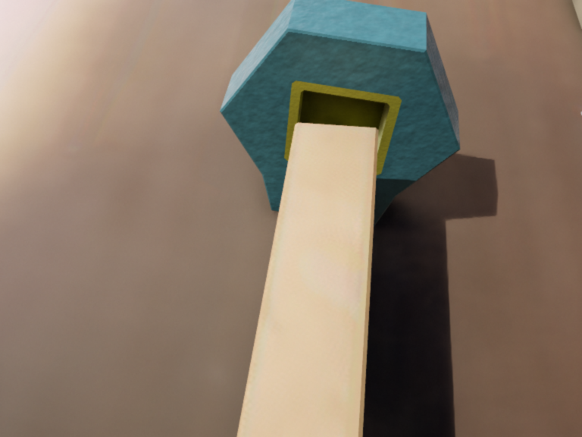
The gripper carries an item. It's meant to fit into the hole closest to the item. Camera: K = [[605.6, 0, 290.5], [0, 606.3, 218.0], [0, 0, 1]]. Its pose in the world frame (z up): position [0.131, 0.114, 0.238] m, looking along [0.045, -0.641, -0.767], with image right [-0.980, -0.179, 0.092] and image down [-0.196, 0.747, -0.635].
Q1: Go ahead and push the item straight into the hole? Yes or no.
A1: No. Turn the item 6° clockwise, as seen from its rear end. Then push it straight in.
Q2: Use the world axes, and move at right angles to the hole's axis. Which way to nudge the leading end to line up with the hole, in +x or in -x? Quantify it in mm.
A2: -x, 0.3 mm
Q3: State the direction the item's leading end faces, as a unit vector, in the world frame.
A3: [0.05, -1.00, 0.00]
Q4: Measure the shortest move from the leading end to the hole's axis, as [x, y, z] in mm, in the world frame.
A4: [-0.3, 0.0, -0.3]
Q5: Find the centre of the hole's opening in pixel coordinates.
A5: x=339, y=131
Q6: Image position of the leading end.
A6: x=335, y=154
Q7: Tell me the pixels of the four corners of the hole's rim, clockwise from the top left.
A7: x=301, y=89, x=390, y=103, x=373, y=168, x=293, y=155
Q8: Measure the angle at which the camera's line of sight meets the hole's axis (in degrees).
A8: 41°
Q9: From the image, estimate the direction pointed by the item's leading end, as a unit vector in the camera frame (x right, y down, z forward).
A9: [0.13, -0.76, 0.64]
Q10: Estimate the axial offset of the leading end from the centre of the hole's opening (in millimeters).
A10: 15.5 mm
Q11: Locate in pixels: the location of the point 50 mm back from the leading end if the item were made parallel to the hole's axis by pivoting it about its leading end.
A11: x=322, y=248
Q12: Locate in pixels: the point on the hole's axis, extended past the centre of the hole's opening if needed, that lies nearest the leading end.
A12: x=335, y=155
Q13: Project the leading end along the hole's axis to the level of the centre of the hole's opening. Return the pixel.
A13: x=338, y=130
